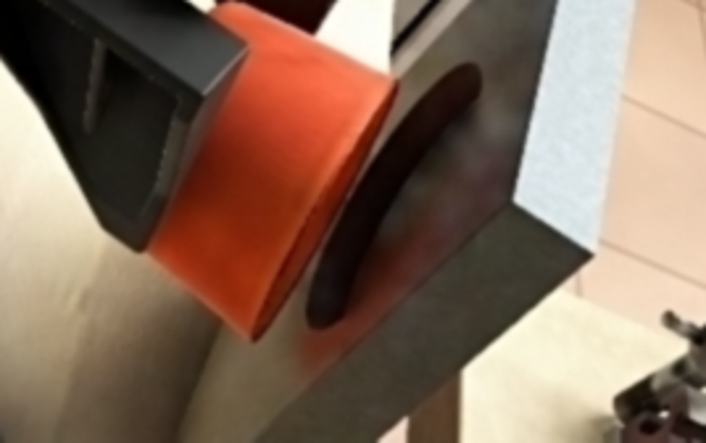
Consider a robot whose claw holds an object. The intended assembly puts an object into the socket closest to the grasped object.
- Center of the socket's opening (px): [392, 192]
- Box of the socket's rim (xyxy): [305, 62, 482, 330]
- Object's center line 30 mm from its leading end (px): [224, 151]
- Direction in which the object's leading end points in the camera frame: [0.88, 0.47, -0.10]
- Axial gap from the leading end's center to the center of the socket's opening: 11.4 mm
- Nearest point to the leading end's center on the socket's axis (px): [354, 168]
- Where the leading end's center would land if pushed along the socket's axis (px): [366, 234]
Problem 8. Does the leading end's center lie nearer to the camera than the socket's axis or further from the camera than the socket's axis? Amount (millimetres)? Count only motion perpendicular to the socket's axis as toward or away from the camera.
Can't tell exactly from this view: probably between 7.0 mm nearer and 5.0 mm further. A closer look or another angle would help.
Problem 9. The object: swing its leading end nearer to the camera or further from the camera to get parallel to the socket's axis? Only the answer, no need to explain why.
Further
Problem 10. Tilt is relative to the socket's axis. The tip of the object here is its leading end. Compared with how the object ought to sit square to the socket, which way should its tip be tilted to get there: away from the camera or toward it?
Away from the camera
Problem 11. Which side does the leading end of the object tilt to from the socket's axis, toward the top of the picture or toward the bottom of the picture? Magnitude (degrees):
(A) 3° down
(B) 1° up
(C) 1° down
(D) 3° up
D
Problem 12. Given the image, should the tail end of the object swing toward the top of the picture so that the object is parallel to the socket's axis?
Yes
